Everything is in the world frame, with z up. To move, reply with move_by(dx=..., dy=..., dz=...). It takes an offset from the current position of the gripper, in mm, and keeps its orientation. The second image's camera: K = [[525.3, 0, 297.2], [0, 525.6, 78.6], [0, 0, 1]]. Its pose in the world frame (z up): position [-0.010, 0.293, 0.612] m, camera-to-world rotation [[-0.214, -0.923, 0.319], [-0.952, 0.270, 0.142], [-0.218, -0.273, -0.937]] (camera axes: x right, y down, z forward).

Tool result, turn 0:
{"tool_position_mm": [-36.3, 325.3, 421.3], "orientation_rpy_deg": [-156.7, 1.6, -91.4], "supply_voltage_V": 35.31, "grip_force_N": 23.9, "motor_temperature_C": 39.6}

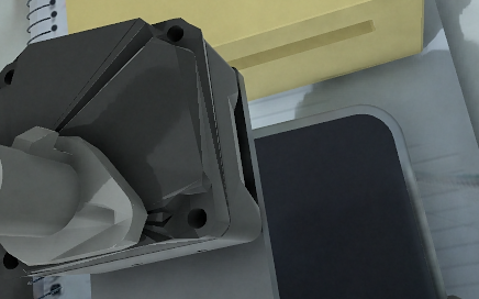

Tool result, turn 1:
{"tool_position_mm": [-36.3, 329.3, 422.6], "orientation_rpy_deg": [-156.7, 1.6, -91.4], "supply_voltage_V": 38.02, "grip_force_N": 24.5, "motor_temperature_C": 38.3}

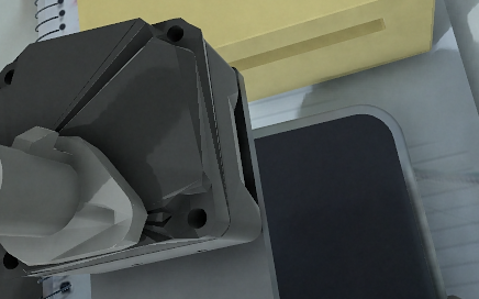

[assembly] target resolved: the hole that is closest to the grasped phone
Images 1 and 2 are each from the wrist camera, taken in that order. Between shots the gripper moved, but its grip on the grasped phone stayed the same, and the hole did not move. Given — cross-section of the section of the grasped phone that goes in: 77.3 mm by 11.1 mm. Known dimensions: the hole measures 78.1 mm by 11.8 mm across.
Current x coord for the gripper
-36.3

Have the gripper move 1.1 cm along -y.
move_by(dx=0.0, dy=-11.0, dz=0.0)

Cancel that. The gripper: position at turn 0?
[-36.3, 325.3, 421.3]
